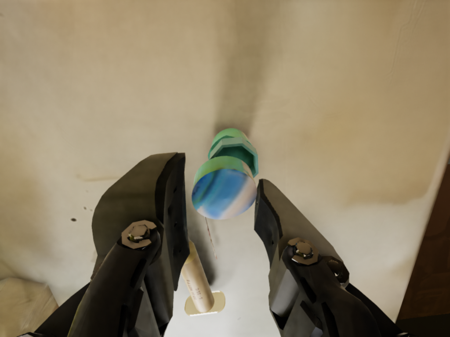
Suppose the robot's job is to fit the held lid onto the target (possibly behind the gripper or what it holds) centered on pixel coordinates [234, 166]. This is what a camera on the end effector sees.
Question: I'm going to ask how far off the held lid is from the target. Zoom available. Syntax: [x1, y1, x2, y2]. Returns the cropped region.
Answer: [150, 110, 280, 240]
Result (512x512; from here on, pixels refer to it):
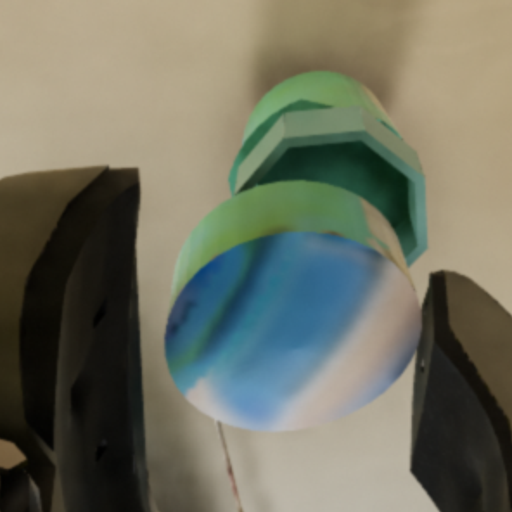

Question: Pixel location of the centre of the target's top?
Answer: (332, 223)

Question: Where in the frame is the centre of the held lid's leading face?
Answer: (287, 282)

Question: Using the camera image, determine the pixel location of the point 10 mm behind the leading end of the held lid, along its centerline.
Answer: (286, 327)

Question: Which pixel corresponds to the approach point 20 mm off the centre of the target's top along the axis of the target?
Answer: (338, 299)

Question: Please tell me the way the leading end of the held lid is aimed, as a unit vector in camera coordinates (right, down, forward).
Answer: [-0.01, -0.52, 0.86]

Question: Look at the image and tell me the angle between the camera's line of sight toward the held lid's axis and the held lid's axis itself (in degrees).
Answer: 34

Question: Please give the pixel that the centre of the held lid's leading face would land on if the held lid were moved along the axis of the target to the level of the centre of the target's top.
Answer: (287, 260)

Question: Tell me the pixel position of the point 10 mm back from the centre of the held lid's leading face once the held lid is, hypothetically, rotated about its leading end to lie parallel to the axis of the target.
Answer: (286, 323)

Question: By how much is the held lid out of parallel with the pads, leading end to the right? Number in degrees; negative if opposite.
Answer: 1

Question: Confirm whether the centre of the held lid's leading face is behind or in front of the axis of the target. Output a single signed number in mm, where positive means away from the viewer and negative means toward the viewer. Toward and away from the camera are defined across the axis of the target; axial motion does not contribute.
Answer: 6

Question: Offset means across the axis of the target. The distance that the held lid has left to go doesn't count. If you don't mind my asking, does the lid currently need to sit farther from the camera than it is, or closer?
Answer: closer

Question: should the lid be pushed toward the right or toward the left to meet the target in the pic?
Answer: toward the right

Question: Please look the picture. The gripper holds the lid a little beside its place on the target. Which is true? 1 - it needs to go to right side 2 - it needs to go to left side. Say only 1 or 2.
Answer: 1

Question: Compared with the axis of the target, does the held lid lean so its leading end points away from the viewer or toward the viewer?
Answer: toward

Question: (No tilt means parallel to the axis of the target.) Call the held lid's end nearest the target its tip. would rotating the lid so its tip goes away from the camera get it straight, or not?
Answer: yes
